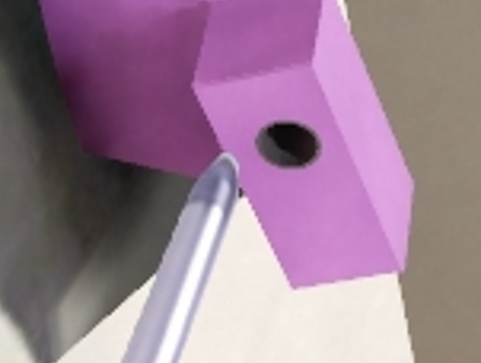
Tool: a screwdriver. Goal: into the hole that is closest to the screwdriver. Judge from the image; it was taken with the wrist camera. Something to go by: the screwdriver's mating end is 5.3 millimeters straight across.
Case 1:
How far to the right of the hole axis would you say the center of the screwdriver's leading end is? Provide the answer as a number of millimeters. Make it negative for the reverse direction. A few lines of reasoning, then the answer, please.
Leading end at (228, 160), hole at (288, 145)
Gap along the axis ≈ 1.7 mm
Pushed straight in, it lands at (230, 151)
Its miss has a component of 56.0 px to the left
Scale that way ≈ 8.73 px/mm
Offset = 56.0 / 8.73 = 6.4 mm
Final answer: -6.4
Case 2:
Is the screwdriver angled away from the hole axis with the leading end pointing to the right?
yes
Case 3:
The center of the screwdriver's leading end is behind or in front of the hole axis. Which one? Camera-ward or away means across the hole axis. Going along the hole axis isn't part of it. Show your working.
Leading end at (228, 160), hole at (288, 145)
Gap along the axis ≈ 1.7 mm
Pushed straight in, it lands at (230, 151)
Its miss has a component of 16.8 px away from the viewer
Scale that way ≈ 6.44 px/mm
Offset = 16.8 / 6.44 = 2.6 mm
Final answer: behind
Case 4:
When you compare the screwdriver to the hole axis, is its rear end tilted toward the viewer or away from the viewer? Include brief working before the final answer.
If it were straight, the screwdriver would be seen about 43° from end-on
It's seen about 35° from end-on
Its rear end leans 43 - 35 = 8° toward the viewer, so its leading end points away from the viewer
Final answer: toward
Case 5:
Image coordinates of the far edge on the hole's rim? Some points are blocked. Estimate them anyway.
(284, 166)
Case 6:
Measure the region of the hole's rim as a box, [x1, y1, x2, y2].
[259, 123, 317, 166]
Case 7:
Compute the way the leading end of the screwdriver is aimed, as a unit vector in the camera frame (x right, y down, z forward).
[0.17, -0.52, 0.83]
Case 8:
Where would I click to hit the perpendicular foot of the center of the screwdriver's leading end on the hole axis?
(286, 154)
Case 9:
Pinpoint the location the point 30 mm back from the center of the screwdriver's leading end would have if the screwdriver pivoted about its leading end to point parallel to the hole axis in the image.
(188, 355)
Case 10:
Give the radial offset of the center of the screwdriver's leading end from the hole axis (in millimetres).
6.9 mm
